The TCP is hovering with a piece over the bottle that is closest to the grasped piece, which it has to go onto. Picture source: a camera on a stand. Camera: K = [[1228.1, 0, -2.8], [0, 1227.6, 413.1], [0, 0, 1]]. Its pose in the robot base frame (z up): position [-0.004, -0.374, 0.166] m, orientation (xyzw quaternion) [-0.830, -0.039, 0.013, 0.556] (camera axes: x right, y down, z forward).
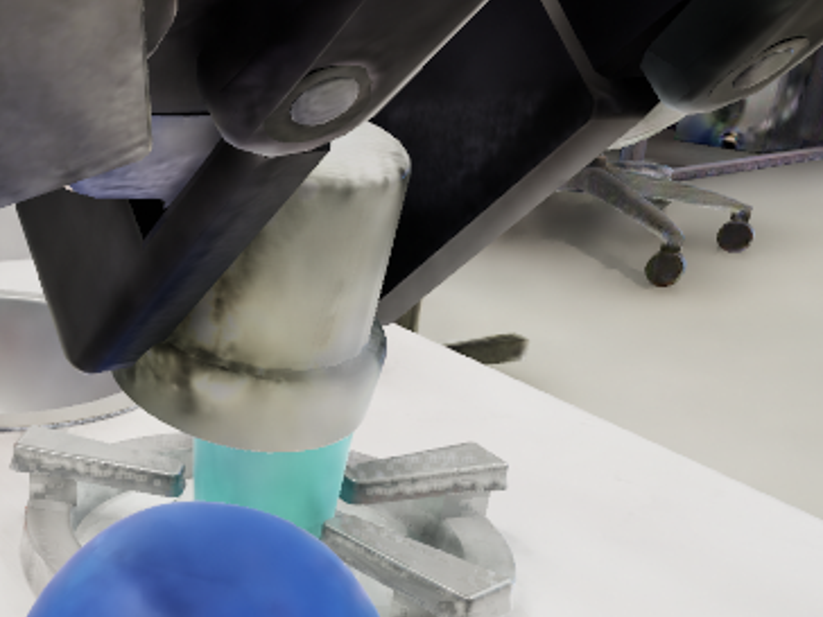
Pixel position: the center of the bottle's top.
(206, 531)
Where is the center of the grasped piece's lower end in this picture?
(235, 376)
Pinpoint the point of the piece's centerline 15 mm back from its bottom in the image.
(272, 238)
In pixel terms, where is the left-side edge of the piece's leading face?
(107, 350)
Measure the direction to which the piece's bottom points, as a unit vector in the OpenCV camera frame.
[-0.11, 0.82, 0.56]
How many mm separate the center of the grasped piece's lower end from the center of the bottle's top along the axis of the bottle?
18 mm
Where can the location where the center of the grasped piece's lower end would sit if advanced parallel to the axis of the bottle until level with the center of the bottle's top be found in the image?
(219, 536)
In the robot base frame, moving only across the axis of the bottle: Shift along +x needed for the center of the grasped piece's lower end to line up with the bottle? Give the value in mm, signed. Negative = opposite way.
-1
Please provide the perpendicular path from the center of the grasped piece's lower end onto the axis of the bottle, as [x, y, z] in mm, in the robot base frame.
[-1.3, 1.0, 0.0]
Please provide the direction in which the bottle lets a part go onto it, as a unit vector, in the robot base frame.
[0.00, 0.00, -1.00]
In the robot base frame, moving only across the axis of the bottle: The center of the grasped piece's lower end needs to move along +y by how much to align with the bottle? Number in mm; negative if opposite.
1
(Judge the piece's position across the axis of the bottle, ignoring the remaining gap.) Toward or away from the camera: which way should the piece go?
Away from the camera
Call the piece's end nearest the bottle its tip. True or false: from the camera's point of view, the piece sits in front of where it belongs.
True
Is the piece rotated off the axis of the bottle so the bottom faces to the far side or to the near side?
far side
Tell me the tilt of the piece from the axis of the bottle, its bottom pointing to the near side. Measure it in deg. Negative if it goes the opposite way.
-10.9
